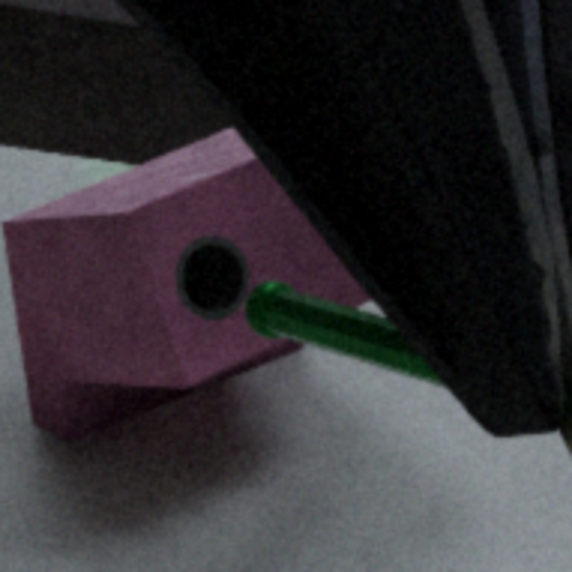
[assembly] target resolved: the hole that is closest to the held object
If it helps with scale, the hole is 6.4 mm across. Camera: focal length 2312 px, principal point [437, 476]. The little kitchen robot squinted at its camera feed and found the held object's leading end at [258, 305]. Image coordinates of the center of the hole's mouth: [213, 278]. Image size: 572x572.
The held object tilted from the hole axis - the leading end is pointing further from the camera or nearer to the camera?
Nearer
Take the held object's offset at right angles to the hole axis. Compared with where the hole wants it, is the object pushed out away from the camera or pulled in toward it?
Pushed out
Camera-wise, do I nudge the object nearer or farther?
nearer
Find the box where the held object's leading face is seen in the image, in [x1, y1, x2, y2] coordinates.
[236, 279, 280, 330]
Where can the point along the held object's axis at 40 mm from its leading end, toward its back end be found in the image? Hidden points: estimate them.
[524, 385]
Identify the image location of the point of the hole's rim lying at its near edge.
[182, 278]
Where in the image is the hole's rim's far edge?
[242, 277]
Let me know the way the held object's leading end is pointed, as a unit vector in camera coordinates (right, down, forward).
[-0.59, -0.22, 0.78]
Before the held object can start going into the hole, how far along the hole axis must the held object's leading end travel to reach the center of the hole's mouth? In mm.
6.7 mm
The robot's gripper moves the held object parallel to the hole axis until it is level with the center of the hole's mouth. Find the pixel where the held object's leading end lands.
[223, 305]
